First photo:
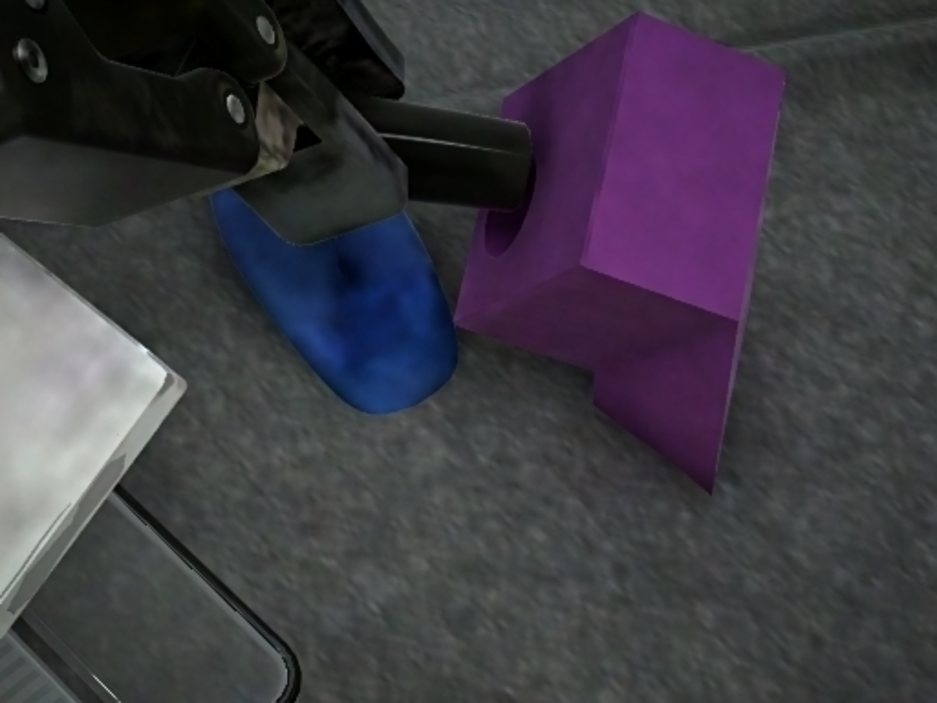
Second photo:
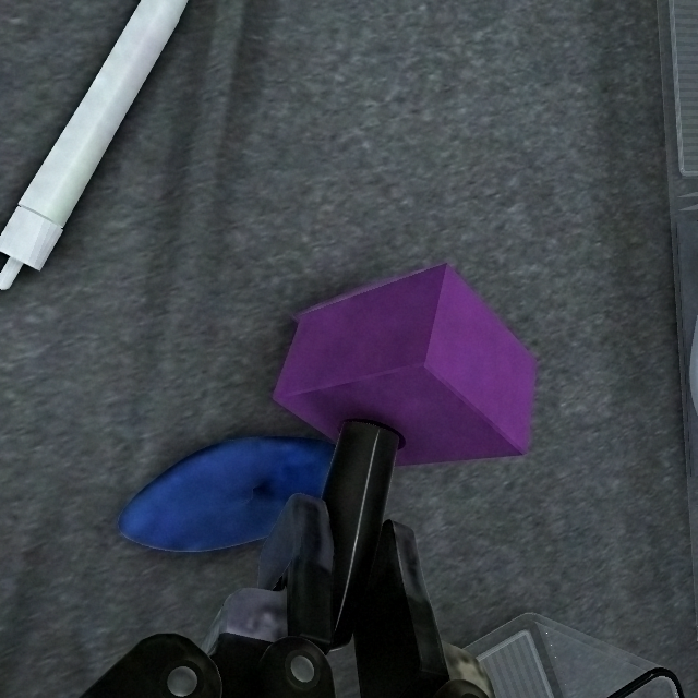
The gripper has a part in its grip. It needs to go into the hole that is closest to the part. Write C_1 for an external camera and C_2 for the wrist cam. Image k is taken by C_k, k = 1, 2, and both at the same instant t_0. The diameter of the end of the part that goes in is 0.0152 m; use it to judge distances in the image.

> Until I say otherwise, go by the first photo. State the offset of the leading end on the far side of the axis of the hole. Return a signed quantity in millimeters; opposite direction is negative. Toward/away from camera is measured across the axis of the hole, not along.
-2.5
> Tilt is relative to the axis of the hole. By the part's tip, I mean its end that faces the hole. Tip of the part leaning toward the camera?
Yes
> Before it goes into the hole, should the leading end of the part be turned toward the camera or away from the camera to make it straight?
away
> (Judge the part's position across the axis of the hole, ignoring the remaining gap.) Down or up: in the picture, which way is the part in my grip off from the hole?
up
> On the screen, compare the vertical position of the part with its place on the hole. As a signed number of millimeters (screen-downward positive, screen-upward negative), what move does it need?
+6.0 mm
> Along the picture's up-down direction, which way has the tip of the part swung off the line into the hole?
Upward
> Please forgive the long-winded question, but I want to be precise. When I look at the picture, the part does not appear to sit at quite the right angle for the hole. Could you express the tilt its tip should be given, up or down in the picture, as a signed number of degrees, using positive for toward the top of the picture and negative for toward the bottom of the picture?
-11°
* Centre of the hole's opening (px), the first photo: (509, 204)
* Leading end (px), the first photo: (519, 167)
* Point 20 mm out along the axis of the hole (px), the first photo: (397, 163)
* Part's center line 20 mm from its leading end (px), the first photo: (396, 150)
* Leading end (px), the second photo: (371, 430)
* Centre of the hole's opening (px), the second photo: (371, 435)
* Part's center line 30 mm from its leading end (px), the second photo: (339, 555)
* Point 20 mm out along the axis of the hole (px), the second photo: (351, 510)
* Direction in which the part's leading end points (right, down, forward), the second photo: [0.25, -0.91, 0.31]
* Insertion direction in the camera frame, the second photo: [0.25, -0.82, 0.51]
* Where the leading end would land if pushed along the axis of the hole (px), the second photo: (372, 424)
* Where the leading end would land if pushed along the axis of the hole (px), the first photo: (527, 170)
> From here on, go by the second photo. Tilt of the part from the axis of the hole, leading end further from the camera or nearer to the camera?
Nearer
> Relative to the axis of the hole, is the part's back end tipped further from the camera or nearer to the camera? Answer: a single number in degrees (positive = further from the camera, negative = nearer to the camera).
13
